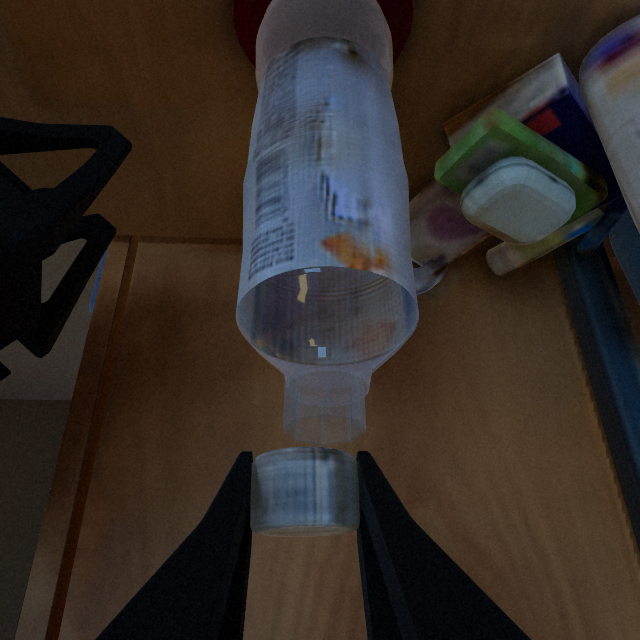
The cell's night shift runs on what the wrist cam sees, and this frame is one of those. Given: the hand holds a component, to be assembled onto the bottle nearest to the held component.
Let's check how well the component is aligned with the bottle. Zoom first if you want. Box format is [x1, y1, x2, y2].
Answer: [190, 340, 430, 580]
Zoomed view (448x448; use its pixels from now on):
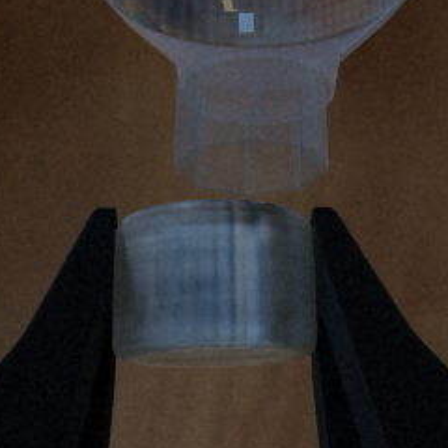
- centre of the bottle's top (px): (251, 169)
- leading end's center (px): (213, 219)
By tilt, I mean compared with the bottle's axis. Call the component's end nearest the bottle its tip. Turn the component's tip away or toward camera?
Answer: away
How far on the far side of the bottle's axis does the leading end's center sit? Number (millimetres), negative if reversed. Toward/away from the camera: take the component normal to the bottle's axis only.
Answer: -4.5
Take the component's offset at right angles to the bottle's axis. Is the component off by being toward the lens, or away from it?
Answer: Toward the lens, 4.5 mm.
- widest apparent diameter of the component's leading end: 184 px
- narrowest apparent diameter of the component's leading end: 41 px
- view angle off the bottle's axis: 68 degrees
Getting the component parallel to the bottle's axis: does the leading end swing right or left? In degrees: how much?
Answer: 1 degree right
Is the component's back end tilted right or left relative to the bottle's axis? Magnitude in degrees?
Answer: 1 degree right
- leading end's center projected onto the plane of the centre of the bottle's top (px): (214, 158)
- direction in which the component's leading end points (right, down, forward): [-0.02, -0.90, 0.44]
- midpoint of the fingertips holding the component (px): (213, 235)
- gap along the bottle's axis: 9.6 mm
